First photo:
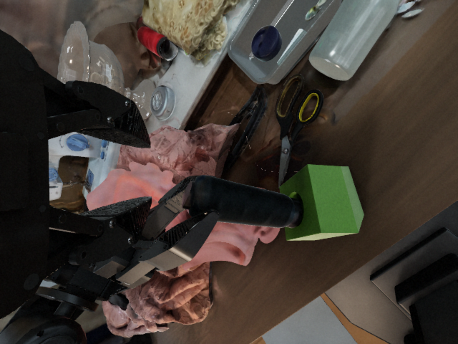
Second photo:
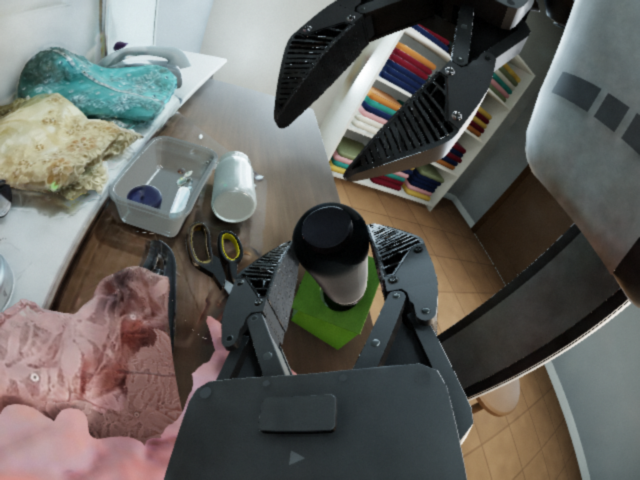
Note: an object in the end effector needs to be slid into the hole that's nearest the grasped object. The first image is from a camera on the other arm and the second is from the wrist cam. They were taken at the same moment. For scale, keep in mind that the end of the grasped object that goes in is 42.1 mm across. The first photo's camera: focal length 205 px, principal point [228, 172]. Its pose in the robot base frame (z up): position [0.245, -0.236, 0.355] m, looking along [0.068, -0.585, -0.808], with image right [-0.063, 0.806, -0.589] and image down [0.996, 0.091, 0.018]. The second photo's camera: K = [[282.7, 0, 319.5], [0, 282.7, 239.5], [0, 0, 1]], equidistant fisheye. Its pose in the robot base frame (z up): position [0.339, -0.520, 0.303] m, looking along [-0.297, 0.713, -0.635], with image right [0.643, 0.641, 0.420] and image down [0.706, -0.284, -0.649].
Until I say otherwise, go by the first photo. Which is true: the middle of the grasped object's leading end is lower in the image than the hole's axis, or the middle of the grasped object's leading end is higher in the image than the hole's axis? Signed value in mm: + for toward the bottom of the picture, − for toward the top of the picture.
5

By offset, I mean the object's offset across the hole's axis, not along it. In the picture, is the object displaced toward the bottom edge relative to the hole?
Yes

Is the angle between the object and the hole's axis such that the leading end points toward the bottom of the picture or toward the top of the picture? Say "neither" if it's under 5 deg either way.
Down

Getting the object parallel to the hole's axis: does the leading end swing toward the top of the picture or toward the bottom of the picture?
Up

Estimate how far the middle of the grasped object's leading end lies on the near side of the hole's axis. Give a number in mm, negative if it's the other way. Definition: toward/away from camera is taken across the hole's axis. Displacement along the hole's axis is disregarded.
5

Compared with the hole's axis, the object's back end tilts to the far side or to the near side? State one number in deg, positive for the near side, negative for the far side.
6

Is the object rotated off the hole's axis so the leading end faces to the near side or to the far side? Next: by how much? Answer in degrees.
6 deg to the far side

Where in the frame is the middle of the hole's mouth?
[294, 209]

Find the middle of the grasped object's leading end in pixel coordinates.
[293, 212]

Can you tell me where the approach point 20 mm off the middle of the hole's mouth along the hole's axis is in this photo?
[279, 208]

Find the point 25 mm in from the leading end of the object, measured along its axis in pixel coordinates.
[275, 209]

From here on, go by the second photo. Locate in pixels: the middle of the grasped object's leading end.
[346, 288]

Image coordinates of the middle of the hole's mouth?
[340, 290]

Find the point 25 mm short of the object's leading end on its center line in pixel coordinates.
[344, 281]

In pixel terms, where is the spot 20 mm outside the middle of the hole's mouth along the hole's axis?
[339, 288]

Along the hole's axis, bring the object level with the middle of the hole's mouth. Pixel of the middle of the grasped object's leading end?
[347, 288]

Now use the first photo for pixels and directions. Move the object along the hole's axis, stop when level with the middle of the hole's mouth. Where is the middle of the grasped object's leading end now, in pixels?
[296, 212]

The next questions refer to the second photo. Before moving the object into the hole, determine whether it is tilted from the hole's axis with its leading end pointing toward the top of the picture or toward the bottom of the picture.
Down

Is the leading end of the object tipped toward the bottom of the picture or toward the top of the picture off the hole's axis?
Down
